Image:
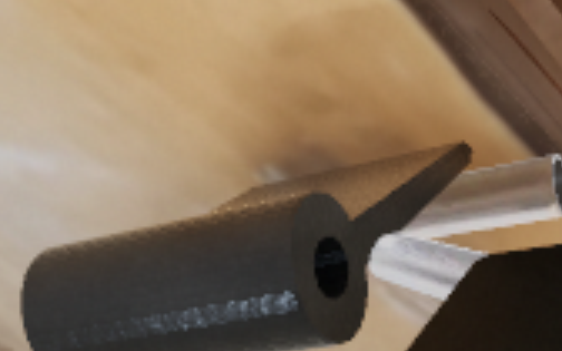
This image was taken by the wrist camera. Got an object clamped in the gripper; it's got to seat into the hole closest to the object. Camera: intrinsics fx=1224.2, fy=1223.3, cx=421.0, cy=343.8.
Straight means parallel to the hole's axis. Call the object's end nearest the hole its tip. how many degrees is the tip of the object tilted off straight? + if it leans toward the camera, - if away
-21°

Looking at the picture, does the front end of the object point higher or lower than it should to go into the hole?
higher

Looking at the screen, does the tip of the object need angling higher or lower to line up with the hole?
Lower
